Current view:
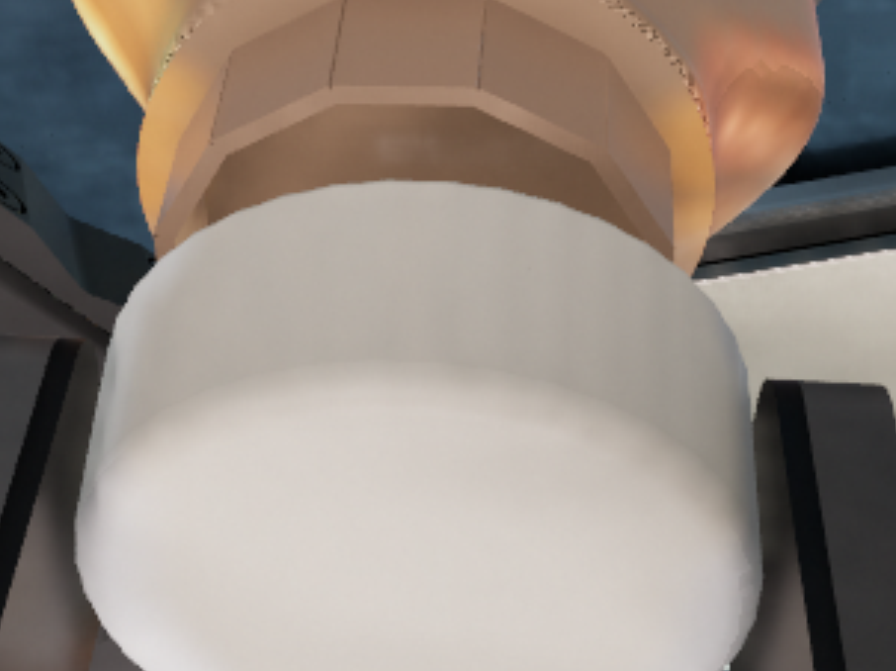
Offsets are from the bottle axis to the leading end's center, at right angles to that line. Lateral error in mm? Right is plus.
2 mm

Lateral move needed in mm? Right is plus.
-2 mm

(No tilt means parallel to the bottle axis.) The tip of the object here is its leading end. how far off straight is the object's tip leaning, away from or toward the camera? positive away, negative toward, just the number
-7.0°

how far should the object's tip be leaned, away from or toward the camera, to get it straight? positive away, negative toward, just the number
+7.0°
